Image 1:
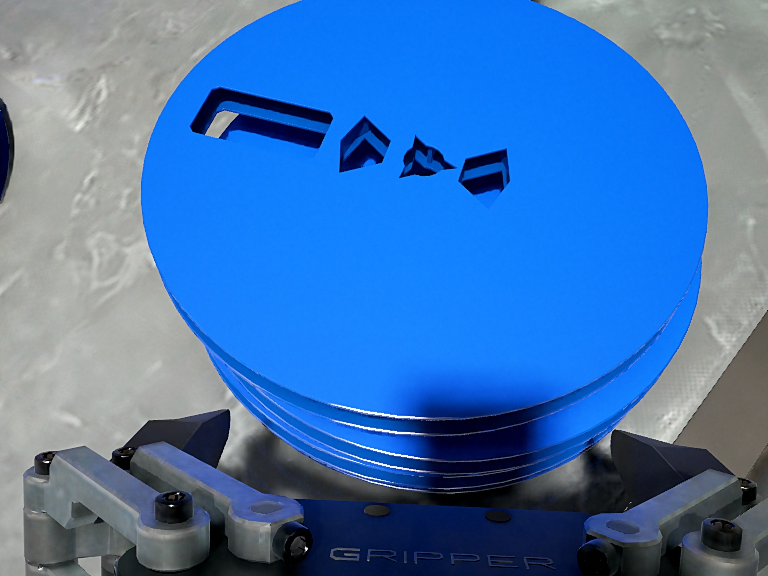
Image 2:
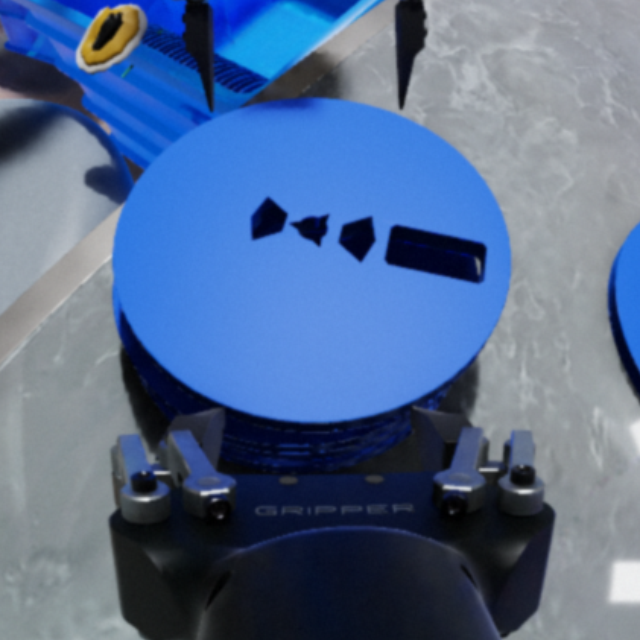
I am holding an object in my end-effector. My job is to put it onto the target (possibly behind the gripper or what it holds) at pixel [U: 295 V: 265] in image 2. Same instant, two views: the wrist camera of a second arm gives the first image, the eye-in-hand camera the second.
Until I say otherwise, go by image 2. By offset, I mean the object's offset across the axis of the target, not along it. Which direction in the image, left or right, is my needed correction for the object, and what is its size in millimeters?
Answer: Left, 8 mm

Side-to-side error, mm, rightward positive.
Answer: 8 mm

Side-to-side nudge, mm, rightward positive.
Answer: -8 mm
